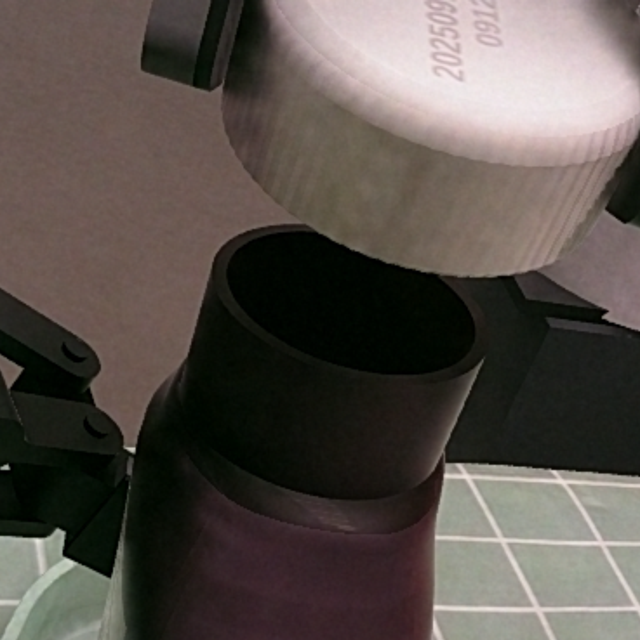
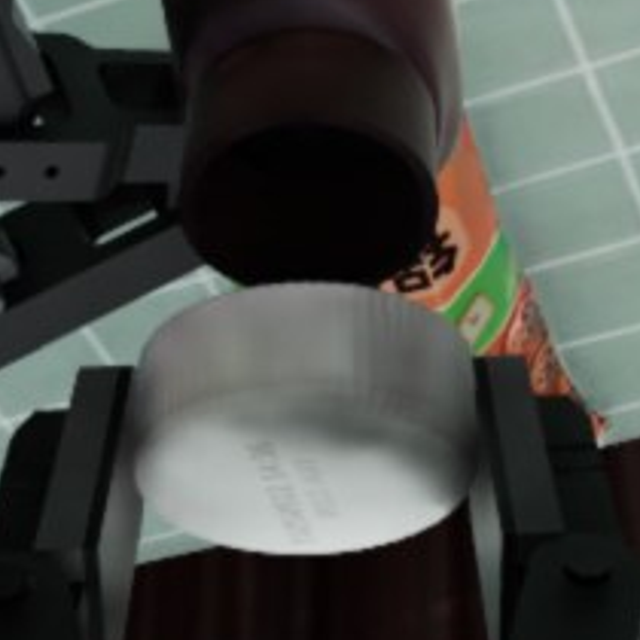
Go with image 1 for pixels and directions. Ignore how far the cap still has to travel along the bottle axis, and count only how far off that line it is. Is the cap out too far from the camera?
No
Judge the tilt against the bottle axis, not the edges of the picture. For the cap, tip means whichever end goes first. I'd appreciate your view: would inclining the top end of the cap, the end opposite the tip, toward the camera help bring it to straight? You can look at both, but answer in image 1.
No
